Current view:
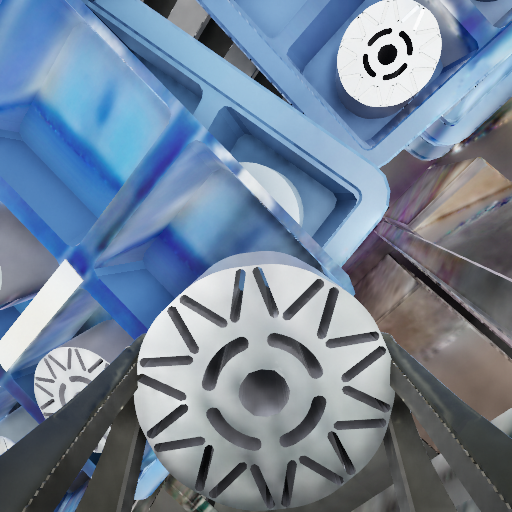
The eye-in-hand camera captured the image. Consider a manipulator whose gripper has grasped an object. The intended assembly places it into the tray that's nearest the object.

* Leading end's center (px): (261, 338)
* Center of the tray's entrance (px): (207, 280)
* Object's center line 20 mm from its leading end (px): (262, 360)
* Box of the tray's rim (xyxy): [89, 133, 352, 402]
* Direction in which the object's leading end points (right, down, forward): [0.00, -0.11, 0.99]
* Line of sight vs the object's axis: 22 degrees
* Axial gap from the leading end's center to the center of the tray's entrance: 29 mm
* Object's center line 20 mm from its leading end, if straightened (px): (250, 364)
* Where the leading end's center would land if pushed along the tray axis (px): (273, 311)

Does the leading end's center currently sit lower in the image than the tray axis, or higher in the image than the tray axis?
Lower

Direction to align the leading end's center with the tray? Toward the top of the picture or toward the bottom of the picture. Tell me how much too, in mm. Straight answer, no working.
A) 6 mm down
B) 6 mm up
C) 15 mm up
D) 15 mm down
C

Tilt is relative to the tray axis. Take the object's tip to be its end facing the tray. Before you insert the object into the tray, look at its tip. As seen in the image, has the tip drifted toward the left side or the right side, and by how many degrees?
The left side, 13 degrees

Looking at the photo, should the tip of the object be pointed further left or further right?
It should be pointed further right.

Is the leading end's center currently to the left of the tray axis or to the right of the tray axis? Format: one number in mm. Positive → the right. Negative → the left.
36

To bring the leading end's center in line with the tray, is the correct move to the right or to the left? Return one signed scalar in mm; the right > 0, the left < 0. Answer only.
-36

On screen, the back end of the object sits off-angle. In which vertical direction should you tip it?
Down
